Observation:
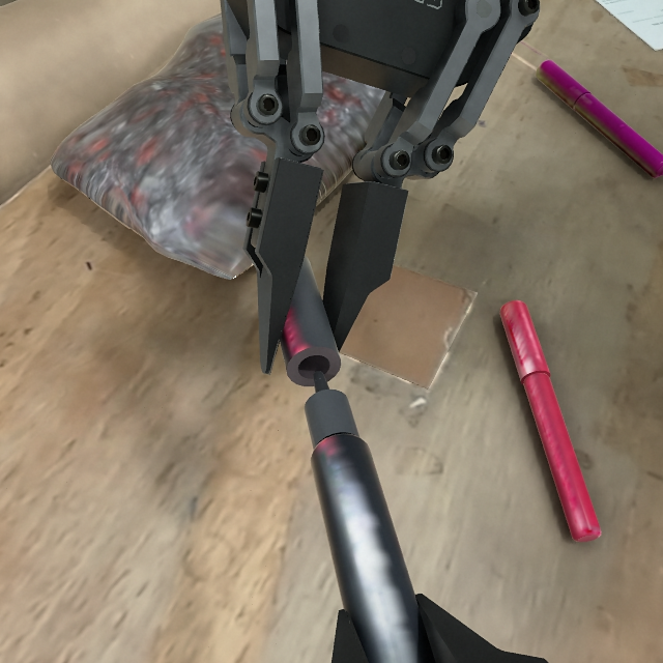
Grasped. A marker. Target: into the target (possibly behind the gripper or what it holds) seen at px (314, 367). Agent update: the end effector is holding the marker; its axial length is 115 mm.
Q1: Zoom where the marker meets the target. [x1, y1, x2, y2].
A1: [260, 310, 410, 460]
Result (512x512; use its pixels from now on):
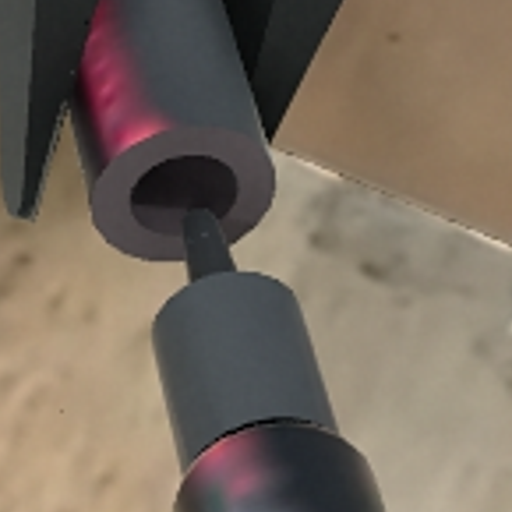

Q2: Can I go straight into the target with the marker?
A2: No. Tilt the marker's rear end 3.4 degrees farther from the camera, pivoting on its leading end. Then slide it straight in.
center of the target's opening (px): x=184, y=195
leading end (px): x=197, y=219
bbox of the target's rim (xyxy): [129, 155, 238, 235]
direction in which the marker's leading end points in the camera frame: [-0.19, -0.61, 0.77]
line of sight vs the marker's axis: 43.0 degrees
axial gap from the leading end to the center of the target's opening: 3 mm
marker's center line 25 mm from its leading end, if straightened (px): x=263, y=462
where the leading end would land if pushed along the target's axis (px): x=190, y=193
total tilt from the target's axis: 3.4 degrees
